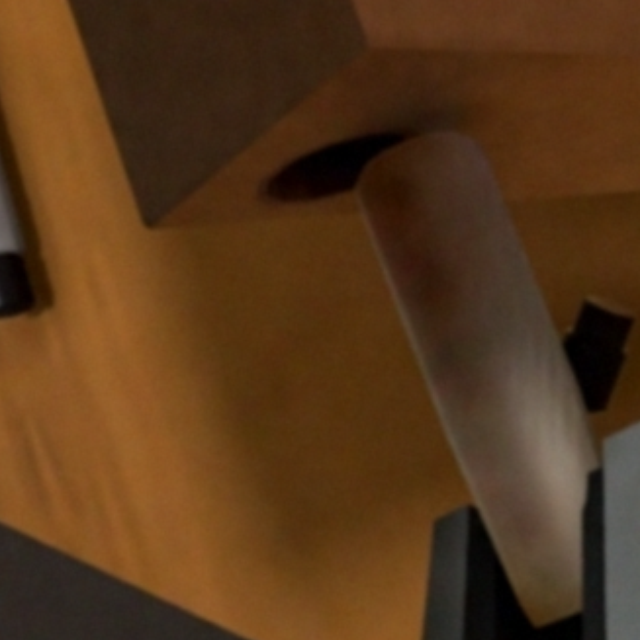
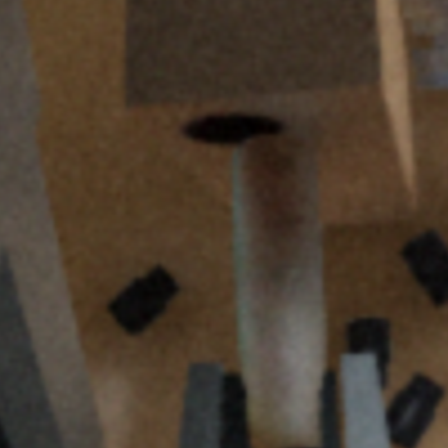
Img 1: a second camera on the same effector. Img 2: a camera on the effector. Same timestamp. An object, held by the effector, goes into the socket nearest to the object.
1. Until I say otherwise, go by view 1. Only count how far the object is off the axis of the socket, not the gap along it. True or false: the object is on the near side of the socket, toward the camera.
True
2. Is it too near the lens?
Yes
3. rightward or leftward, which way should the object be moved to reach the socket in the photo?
leftward
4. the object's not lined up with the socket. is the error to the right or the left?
to the right
